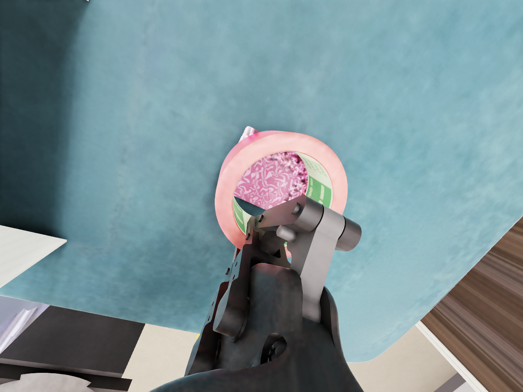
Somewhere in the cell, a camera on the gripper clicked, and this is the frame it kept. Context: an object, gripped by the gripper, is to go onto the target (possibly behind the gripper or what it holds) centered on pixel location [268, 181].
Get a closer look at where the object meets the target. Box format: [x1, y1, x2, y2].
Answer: [150, 90, 330, 270]
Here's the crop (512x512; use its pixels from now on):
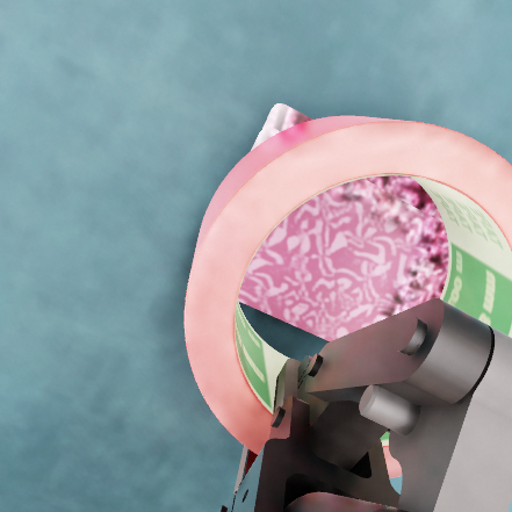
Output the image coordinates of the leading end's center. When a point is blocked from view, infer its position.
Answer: (344, 269)
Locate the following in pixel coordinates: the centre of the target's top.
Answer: (338, 260)
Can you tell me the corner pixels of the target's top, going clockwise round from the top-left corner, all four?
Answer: (263, 120), (480, 242), (397, 372), (187, 279)
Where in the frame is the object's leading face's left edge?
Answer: (195, 276)
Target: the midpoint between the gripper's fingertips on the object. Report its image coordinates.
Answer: (297, 415)
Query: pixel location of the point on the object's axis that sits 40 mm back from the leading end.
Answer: (374, 312)
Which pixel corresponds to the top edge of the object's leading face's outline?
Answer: (347, 115)
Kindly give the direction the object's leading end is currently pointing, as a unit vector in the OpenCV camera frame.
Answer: [-0.16, -0.35, 0.92]
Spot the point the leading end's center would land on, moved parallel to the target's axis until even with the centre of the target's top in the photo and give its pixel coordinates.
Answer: (342, 266)
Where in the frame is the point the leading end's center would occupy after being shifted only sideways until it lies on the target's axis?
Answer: (339, 263)
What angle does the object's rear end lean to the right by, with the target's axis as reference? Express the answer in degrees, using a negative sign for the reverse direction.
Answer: +1
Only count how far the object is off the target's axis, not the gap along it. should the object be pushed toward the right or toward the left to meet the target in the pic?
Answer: toward the left
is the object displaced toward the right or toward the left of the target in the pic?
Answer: toward the right
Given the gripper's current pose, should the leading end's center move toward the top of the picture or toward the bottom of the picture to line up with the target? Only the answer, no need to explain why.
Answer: Up
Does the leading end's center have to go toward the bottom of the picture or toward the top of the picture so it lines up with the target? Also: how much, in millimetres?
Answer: Up, 2.4 mm
